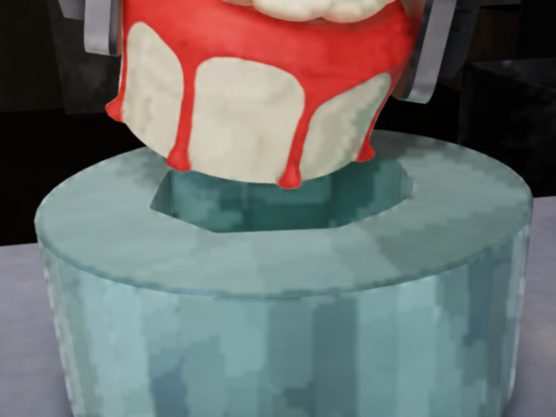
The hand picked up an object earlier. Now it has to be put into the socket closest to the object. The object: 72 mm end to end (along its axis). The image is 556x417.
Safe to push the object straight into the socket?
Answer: No. Swing the object's top 13° to the left and 18° away from the viewer, pivoting on its lower end. Move the object 8 mm to the right and 2 mm away from the viewer. Then push it straight in.
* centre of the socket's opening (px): [281, 181]
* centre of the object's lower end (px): [247, 108]
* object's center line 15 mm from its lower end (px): [258, 53]
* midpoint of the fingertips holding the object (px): [261, 66]
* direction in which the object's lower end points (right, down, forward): [-0.20, 0.77, 0.60]
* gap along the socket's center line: 20 mm
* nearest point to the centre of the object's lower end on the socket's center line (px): [278, 105]
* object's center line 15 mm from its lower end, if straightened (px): [244, 47]
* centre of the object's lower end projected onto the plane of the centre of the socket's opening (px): [252, 184]
